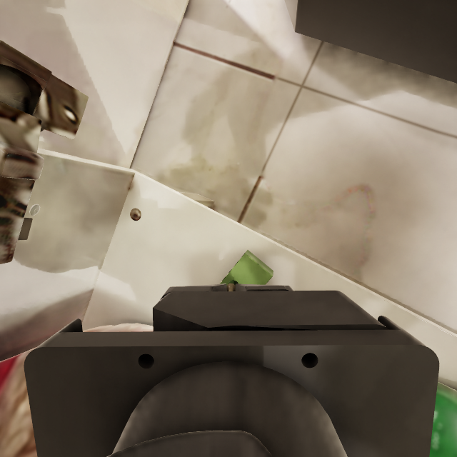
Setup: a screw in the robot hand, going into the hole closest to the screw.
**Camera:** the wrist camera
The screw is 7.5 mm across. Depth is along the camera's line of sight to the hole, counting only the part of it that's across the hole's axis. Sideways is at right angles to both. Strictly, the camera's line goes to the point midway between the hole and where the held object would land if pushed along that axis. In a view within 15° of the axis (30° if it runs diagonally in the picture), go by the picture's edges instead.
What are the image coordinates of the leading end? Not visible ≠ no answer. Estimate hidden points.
(231, 287)

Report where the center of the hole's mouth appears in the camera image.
(233, 285)

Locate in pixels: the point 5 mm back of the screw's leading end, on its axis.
(231, 290)

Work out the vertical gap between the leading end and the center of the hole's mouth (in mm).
6.0 mm

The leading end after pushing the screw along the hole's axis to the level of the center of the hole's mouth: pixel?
(232, 285)

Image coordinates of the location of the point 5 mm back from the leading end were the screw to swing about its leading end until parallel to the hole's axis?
(229, 290)

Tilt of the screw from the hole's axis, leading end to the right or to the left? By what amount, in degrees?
Unclear from this view: probably between 25 degrees left and 8 degrees right. I'd look again from closer, or from another side.

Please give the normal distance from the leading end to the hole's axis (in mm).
0.6 mm
